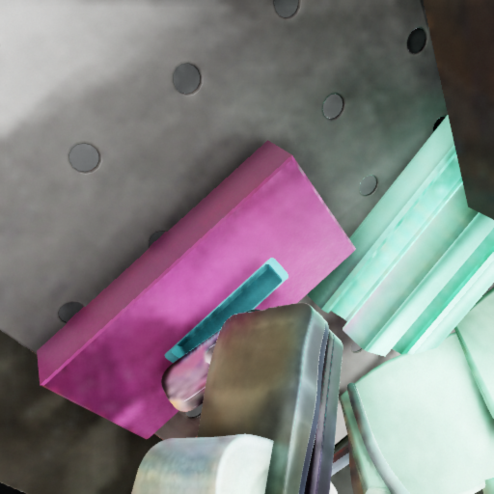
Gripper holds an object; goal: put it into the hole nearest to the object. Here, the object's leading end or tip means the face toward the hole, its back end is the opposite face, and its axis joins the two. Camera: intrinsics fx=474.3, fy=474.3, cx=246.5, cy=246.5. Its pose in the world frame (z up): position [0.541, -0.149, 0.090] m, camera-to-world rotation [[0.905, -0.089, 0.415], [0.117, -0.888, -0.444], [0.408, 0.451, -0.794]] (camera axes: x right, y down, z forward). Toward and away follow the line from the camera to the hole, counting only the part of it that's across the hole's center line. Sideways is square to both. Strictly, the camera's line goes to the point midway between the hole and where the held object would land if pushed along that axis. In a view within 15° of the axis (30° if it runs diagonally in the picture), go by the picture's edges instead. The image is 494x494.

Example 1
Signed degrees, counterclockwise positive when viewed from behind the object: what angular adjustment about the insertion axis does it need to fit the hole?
+12

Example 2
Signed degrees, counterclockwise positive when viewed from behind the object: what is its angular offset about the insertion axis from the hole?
-12

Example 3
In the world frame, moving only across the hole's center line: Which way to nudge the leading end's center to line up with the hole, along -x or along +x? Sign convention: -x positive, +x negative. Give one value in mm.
-5.5

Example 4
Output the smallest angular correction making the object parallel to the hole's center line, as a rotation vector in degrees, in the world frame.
[3, -2, 0]

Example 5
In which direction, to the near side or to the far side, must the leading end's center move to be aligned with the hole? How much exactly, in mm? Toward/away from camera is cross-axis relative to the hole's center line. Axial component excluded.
Near side, 0.5 mm

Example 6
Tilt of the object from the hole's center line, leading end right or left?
Left

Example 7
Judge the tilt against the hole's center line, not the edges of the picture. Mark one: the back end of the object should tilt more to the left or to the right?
left

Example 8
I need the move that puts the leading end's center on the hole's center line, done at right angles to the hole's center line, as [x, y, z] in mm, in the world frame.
[5.5, 3.7, 0.0]

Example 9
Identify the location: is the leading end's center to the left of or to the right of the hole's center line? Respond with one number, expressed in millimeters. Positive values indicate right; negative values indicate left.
-6.6

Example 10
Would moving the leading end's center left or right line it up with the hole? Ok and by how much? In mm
Right, 6.6 mm
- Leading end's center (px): [210, 343]
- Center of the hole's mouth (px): [227, 315]
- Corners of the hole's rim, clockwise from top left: [169, 351], [267, 262], [283, 280], [189, 365]
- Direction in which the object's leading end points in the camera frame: [-0.44, -0.40, 0.81]
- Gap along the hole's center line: 4.3 mm
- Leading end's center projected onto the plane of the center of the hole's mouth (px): [204, 331]
